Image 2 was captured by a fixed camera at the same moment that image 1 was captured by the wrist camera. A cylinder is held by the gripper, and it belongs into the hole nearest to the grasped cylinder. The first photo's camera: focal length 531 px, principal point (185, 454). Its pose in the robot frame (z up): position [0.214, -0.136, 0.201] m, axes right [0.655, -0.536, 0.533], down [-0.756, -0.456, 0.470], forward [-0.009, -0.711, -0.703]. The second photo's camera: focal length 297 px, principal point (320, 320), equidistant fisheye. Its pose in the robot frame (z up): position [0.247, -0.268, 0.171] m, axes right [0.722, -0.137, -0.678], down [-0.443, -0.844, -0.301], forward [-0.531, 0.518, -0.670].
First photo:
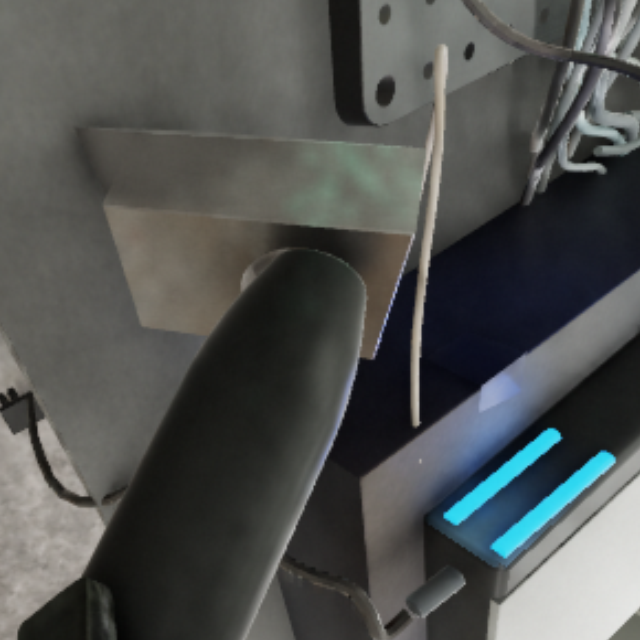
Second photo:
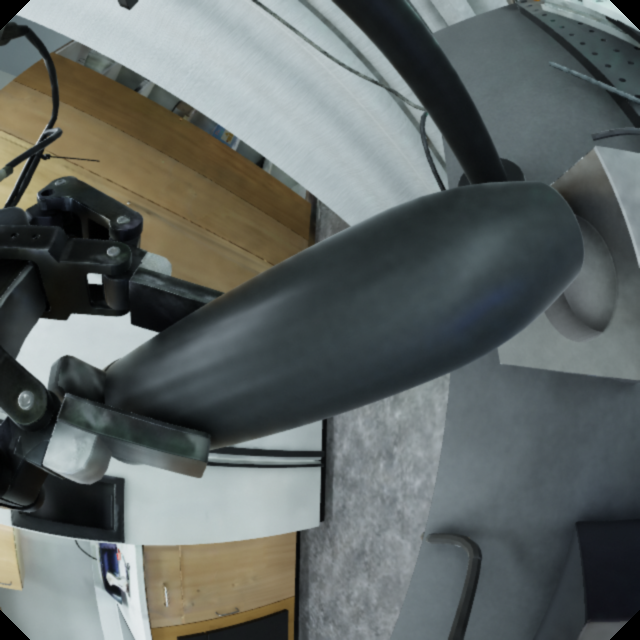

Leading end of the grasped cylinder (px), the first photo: (319, 278)
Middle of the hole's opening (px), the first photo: (300, 294)
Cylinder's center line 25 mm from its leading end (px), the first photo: (279, 363)
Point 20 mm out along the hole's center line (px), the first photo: (287, 353)
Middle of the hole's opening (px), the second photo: (569, 278)
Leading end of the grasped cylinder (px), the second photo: (554, 229)
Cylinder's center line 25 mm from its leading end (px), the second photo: (471, 267)
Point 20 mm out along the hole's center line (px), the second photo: (512, 291)
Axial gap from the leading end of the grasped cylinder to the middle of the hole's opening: 0.005 m
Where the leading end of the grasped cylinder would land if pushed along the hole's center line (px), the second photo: (566, 227)
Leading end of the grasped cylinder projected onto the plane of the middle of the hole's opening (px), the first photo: (322, 264)
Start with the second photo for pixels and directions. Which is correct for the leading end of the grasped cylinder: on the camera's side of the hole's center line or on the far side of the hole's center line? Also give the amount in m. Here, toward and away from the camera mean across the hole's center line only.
0.003 m to the camera's side
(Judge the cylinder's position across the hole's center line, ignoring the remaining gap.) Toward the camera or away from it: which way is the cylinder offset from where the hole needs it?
Toward
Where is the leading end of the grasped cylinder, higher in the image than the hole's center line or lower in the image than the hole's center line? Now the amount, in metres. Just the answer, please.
0.013 m higher
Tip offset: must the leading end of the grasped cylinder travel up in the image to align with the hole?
No
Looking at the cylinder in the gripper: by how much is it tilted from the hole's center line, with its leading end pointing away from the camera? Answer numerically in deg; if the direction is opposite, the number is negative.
-11
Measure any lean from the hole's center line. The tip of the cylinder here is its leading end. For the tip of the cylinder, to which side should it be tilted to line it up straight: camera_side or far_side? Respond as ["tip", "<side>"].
["tip", "far_side"]
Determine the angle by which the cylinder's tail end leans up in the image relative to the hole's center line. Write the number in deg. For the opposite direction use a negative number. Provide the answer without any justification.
-12
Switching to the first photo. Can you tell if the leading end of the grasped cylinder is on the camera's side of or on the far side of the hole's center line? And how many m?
0.012 m to the camera's side
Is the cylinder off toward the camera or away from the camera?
toward the camera
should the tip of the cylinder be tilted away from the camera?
yes
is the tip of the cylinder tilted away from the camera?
no
